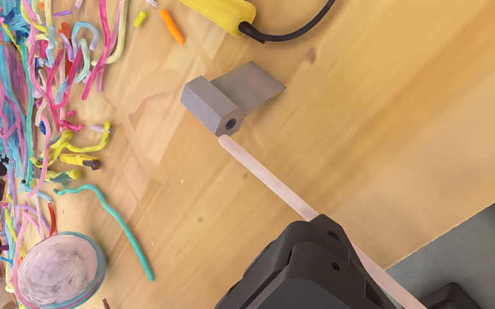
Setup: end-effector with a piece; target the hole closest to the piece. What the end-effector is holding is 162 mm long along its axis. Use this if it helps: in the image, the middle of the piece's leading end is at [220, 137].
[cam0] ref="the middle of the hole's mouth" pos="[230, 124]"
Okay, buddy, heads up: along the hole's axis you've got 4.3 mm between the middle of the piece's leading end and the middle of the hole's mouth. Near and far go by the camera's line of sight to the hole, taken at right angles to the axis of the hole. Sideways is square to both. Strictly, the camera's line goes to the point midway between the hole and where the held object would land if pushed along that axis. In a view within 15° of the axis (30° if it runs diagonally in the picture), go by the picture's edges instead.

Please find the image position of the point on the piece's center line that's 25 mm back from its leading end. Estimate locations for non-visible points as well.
[248, 161]
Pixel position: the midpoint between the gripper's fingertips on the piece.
[326, 225]
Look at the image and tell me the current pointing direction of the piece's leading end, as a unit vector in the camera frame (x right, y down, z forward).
[-0.73, -0.64, 0.25]
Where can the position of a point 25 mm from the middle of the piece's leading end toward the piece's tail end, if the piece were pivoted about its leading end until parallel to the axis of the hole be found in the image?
[246, 161]
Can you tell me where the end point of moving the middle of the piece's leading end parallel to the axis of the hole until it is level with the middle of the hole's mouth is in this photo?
[216, 133]
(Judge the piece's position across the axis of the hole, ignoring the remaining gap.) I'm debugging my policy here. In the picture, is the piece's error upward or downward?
Downward
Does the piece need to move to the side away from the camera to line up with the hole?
Yes
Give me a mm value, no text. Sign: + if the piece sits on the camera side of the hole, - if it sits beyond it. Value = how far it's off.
5
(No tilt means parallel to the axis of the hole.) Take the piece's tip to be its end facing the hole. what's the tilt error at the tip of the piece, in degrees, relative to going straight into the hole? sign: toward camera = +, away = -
+11°
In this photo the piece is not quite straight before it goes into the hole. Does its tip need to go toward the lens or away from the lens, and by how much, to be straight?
Away from the lens, 11°
